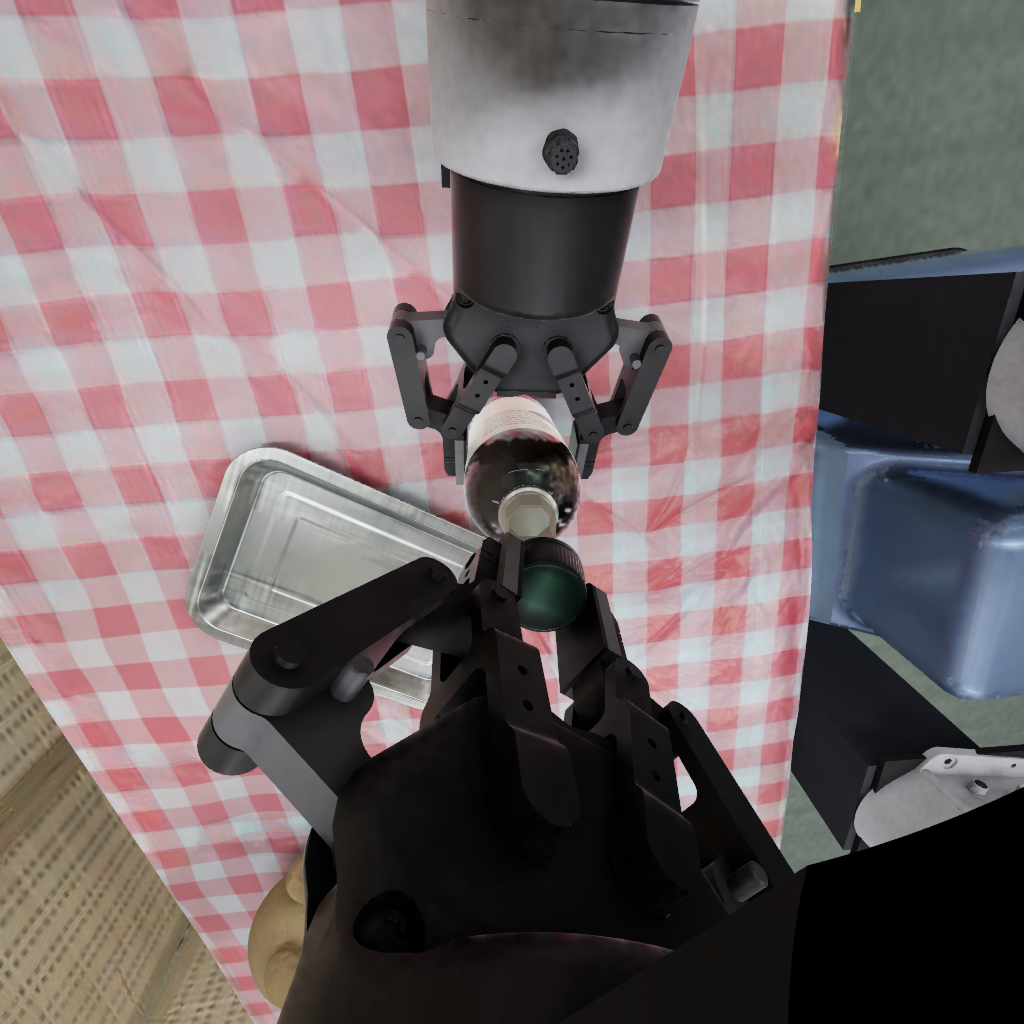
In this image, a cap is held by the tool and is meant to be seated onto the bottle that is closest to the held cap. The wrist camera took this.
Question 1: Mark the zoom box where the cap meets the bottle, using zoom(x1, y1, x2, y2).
zoom(430, 440, 620, 630)
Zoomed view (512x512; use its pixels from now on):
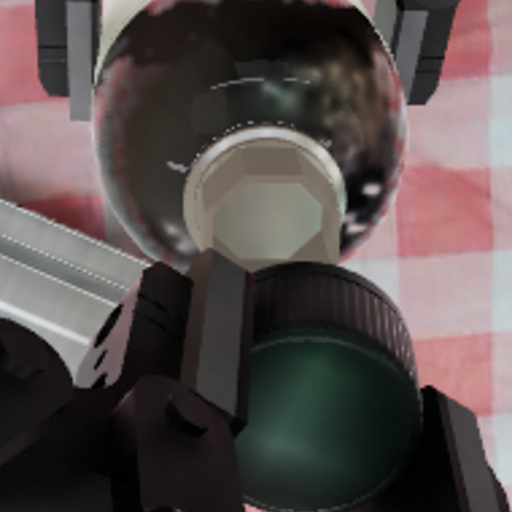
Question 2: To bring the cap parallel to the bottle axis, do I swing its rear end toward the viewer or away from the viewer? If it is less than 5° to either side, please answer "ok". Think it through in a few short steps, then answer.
Leading end at [303, 357]
10 mm back along its center line: [304, 397]
If it were straight, that would be at [311, 394]
The difference has a component of 1.0 px away from the viewer
At about 6.67 px/mm, that's 1.0 / 6.67 = 0.1 mm
Its rear end leans asin(0.1 / 10) = 1° that way, so its leading end points toward the viewer
Answer: ok
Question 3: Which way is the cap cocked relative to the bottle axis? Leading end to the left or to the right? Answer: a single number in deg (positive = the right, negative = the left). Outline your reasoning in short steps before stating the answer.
Leading end at [303, 357]
10 mm back along its center line: [304, 397]
If it were straight, that would be at [311, 394]
The difference has a component of 7.1 px to the left
At about 7.71 px/mm, that's 7.1 / 7.71 = 0.9 mm
Its rear end leans asin(0.9 / 10) = 5° that way, so its leading end points to the right
Answer: 5
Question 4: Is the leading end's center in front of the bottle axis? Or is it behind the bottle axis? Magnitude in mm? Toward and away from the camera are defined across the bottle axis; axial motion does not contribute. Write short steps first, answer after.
Leading end at [303, 357], bottle at [272, 239]
Gap along the axis ≈ 43.9 mm
Pushed straight on, it lands at [275, 228]
Its miss has a component of 10.3 px toward the viewer
Scale that way ≈ 5.48 px/mm
Offset = 10.3 / 5.48 = 1.9 mm
Answer: in front, 1.9 mm
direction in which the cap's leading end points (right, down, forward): [0.04, -0.41, 0.91]
